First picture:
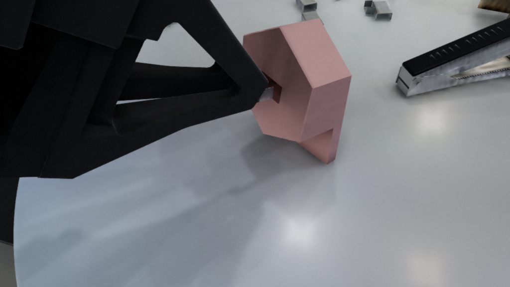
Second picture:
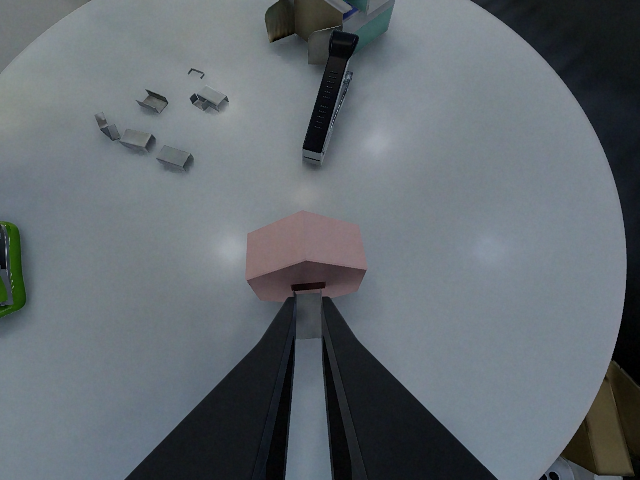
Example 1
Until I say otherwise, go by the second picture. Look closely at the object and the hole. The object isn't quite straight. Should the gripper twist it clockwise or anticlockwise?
clockwise
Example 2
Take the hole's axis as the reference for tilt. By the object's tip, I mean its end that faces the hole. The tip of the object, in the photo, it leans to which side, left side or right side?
right
